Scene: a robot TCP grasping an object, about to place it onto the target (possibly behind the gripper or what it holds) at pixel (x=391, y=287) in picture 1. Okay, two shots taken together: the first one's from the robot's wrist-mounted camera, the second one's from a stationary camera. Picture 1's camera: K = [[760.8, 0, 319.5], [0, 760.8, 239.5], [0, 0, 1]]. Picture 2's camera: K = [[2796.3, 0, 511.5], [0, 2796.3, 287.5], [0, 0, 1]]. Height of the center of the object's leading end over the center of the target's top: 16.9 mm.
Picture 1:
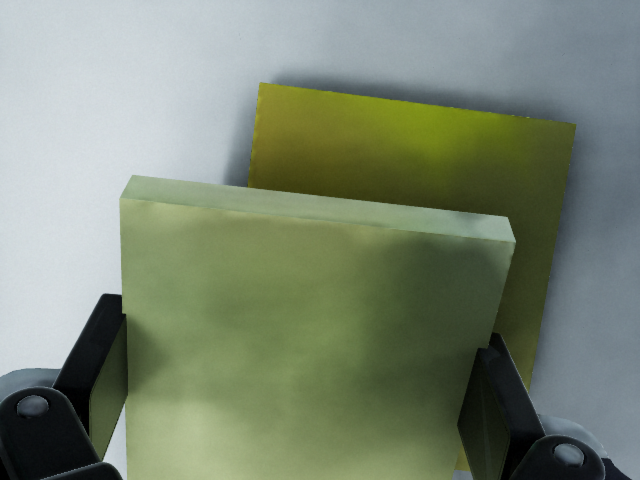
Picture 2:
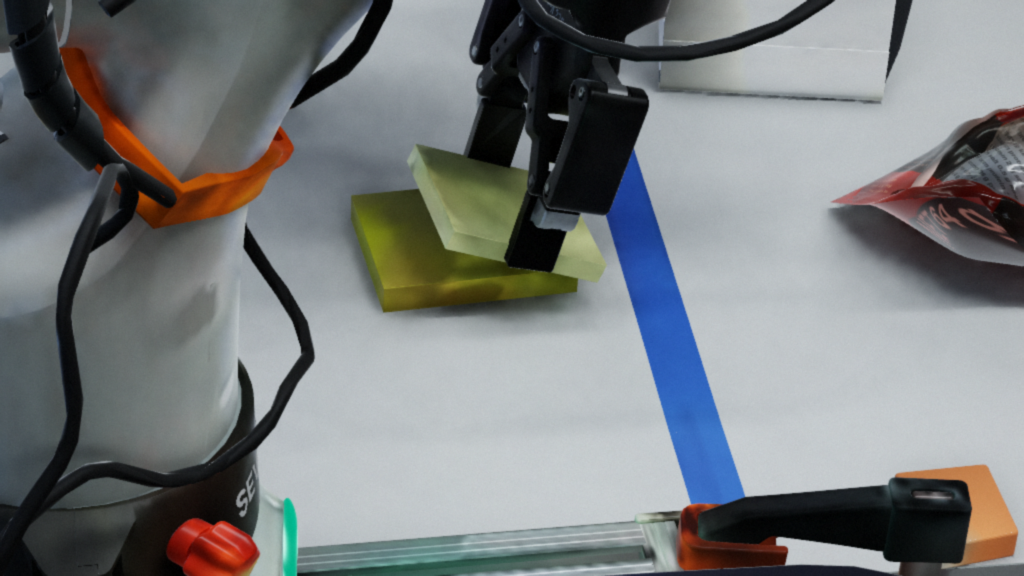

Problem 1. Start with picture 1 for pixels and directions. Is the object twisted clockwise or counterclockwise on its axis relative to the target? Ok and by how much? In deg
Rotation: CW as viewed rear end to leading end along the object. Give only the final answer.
0 degrees
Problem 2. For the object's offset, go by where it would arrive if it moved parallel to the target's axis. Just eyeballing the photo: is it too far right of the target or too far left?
It's too far left.
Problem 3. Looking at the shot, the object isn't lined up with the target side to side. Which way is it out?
Left
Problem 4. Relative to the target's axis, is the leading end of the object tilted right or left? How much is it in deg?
0 degrees
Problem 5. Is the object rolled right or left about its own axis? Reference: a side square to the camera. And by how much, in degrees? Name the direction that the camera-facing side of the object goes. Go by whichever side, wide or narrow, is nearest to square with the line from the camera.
right, 4 degrees
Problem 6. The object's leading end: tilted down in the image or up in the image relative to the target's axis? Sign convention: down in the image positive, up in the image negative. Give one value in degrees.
-21
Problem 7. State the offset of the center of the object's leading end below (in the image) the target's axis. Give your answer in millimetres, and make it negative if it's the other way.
9.9
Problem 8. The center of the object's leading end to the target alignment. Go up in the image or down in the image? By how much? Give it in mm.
up, 9.9 mm
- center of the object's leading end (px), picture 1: [303, 345]
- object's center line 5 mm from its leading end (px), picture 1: [303, 359]
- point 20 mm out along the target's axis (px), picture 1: [399, 305]
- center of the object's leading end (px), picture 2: [501, 221]
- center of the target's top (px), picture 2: [463, 230]
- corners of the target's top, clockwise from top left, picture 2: [350, 194], [538, 176], [580, 268], [383, 289]
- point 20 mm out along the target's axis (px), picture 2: [464, 194]
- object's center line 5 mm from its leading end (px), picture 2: [505, 212]
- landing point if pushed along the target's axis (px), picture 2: [499, 252]
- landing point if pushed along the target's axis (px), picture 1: [305, 325]
